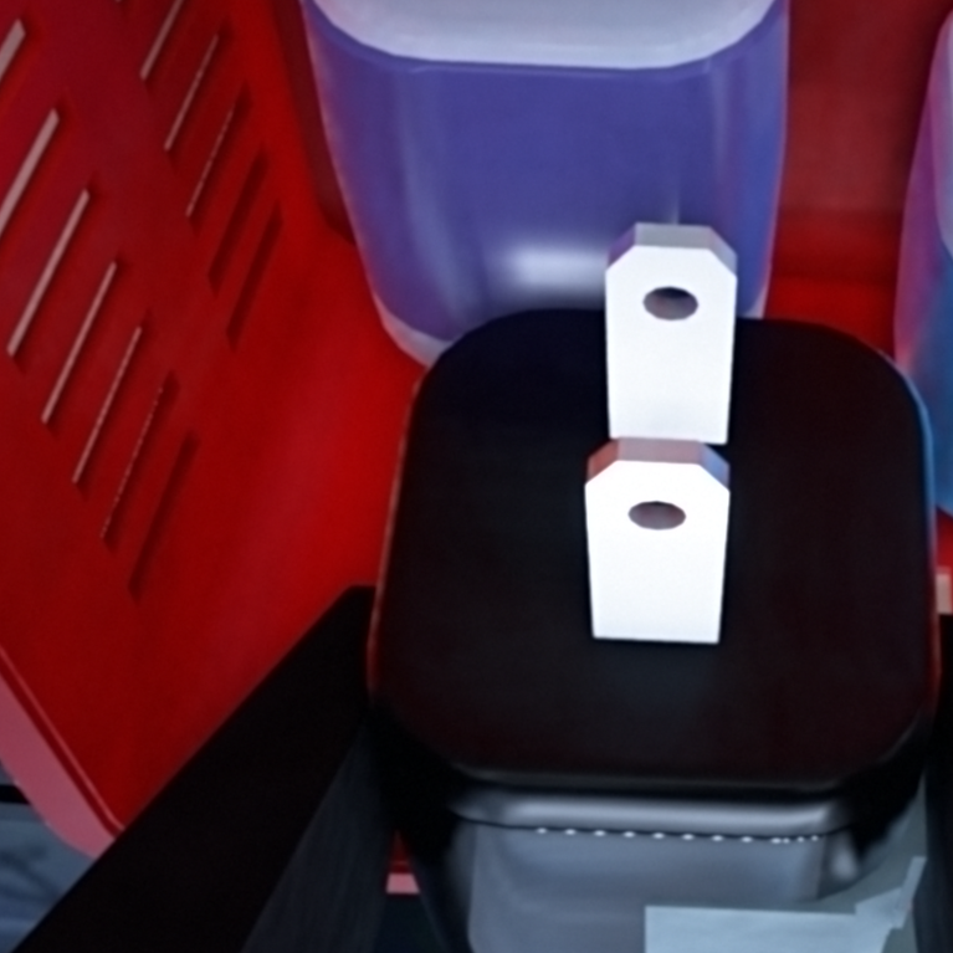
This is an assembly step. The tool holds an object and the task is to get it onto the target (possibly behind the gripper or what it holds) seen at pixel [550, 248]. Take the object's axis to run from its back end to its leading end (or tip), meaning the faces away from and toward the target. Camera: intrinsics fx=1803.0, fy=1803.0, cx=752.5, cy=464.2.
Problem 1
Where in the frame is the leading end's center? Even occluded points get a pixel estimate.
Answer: (673, 467)
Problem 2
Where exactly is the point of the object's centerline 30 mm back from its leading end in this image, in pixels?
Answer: (648, 890)
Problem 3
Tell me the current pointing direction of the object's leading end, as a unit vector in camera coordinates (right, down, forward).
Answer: [0.02, -0.83, 0.56]
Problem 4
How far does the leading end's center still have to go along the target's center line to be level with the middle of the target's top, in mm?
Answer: 3.1 mm
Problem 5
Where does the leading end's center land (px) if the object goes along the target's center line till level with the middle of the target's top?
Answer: (674, 430)
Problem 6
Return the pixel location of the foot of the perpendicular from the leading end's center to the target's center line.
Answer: (546, 288)
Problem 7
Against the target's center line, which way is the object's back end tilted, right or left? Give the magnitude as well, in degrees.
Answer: 0 degrees
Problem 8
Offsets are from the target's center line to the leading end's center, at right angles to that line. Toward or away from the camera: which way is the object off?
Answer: Away from the camera
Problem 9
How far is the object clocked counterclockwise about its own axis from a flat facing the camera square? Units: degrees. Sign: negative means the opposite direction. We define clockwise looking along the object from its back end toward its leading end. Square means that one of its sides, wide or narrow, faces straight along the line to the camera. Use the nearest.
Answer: +1
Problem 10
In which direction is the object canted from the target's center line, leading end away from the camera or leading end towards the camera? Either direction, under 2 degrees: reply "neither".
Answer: neither
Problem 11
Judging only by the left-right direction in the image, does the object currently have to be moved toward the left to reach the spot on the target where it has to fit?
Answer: Yes
